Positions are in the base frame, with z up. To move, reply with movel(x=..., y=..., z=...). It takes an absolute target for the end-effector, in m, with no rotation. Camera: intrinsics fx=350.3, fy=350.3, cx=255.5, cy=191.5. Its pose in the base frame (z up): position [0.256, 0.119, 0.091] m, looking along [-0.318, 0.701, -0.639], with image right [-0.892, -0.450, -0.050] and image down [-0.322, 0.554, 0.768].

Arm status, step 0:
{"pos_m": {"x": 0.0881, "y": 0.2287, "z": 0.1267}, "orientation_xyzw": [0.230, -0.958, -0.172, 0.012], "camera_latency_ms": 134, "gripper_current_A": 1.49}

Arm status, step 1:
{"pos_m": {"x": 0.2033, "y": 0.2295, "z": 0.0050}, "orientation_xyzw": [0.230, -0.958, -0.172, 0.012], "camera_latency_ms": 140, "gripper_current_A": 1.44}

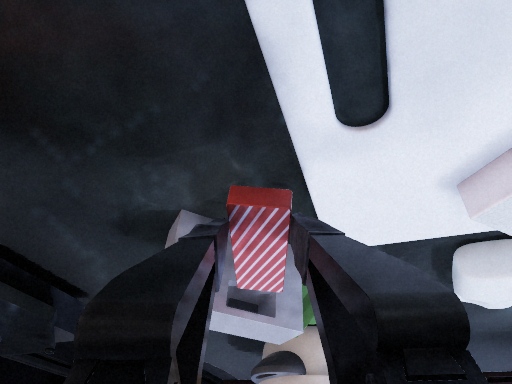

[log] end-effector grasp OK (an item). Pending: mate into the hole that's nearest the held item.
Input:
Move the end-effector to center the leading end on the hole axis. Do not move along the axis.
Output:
movel(x=0.2031, y=0.2295, z=0.0107)
